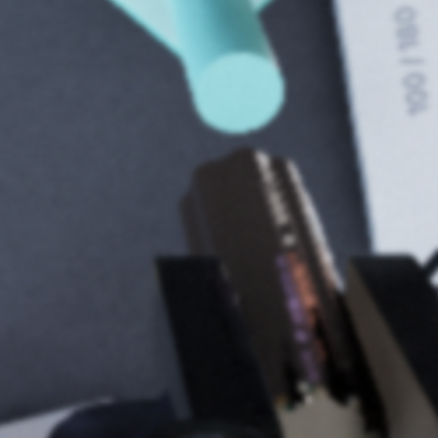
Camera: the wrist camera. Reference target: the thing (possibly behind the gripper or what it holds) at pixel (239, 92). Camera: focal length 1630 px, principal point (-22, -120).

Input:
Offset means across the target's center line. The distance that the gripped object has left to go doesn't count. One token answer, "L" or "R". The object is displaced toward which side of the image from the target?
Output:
L
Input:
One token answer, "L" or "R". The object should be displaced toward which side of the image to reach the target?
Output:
R
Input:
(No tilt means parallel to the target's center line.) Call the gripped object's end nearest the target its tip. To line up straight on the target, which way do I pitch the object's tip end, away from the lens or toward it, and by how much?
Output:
Toward the lens, 2°
